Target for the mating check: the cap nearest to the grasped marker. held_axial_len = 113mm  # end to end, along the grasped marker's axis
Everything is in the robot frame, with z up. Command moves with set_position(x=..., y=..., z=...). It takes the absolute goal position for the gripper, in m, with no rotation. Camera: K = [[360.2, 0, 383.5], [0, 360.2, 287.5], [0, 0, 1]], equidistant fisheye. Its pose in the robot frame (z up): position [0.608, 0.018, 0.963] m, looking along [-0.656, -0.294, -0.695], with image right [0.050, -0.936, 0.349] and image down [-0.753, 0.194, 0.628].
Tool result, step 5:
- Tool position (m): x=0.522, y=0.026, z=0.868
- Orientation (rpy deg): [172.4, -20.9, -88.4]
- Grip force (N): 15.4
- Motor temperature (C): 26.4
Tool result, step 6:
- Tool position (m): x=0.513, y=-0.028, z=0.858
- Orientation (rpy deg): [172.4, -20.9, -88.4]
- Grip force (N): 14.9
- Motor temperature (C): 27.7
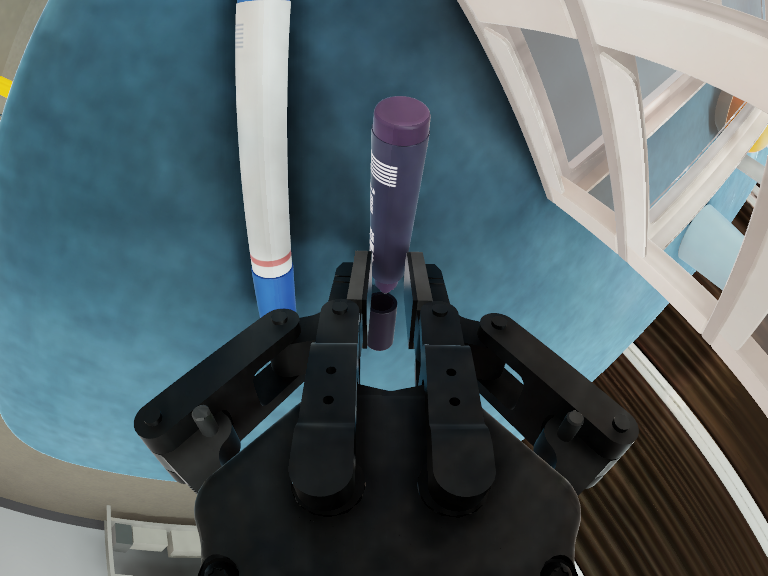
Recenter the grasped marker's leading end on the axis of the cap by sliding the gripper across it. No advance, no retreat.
set_position(x=0.513, y=-0.027, z=0.857)

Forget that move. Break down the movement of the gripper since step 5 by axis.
x=-0.009, y=-0.054, z=-0.010
